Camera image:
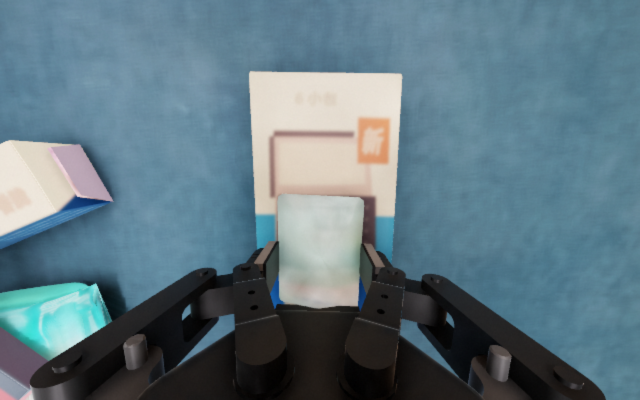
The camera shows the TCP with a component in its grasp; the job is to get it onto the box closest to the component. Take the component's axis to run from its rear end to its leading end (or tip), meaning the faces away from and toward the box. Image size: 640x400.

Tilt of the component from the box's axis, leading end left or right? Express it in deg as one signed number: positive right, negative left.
0
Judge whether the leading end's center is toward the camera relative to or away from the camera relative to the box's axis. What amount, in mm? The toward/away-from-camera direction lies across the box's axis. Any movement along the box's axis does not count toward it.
12.4 mm away
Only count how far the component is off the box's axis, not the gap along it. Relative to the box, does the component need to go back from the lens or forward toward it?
Forward toward the lens, 12.4 mm.
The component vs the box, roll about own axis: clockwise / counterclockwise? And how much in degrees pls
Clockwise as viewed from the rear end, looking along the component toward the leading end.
1° clockwise
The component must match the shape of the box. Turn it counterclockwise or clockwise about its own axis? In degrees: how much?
1° counterclockwise
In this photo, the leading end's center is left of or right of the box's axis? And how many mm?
4.4 mm left
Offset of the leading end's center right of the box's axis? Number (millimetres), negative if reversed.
-4.4
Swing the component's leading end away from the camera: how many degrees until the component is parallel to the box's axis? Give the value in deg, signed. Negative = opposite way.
0
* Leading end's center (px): (319, 256)
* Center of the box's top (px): (325, 236)
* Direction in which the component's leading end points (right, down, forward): [0.00, -0.16, 0.99]
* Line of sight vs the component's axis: 23°
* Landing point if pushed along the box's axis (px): (319, 253)
